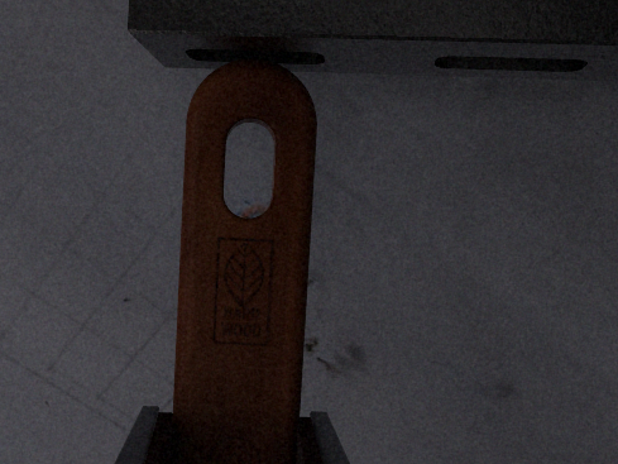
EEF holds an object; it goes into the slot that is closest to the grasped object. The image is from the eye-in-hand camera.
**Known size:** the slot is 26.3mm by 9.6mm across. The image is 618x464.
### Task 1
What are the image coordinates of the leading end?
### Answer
[254, 60]
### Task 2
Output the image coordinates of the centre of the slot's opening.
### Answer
[255, 56]
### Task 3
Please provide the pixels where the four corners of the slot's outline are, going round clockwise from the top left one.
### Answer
[181, 48], [323, 52], [325, 64], [192, 61]
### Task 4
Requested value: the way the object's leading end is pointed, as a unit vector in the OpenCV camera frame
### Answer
[0.05, -0.99, -0.11]
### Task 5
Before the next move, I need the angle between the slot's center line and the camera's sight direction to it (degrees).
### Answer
77°
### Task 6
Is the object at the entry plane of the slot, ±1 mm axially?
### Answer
yes
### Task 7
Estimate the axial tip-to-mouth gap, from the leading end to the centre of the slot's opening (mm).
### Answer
0.2 mm
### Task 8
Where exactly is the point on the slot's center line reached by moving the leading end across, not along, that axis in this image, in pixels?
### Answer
[254, 58]
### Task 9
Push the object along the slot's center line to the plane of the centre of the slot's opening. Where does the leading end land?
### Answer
[255, 58]
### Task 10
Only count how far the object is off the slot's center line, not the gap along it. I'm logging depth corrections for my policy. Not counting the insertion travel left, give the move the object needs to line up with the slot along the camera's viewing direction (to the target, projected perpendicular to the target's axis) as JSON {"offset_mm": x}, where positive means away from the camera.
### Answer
{"offset_mm": -1.7}
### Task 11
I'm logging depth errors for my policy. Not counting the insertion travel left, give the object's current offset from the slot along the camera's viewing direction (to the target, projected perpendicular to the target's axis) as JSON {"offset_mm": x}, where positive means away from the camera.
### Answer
{"offset_mm": 1.7}
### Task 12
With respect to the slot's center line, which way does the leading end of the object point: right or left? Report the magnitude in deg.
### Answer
left, 1°
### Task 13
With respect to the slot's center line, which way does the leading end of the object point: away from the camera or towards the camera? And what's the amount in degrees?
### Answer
towards, 2°
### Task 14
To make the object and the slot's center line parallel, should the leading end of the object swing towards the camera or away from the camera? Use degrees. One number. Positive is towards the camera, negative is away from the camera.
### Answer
-2
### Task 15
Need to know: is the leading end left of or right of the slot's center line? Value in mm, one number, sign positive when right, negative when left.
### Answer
0.0
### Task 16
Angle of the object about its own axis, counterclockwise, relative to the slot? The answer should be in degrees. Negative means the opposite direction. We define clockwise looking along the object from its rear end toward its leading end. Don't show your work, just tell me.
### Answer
-10
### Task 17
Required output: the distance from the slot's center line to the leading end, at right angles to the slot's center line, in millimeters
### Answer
1.7 mm
